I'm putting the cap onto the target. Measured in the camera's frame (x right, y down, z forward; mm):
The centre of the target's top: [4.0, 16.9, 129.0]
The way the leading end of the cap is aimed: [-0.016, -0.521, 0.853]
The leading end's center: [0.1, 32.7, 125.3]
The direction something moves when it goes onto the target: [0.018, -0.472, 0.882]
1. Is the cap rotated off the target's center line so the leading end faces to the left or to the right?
Left
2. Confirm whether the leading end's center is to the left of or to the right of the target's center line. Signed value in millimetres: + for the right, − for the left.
-3.7
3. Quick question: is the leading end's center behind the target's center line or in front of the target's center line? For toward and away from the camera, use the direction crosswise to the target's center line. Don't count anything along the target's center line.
Behind
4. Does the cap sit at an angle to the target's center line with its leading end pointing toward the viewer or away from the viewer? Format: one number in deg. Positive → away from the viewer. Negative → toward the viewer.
-3
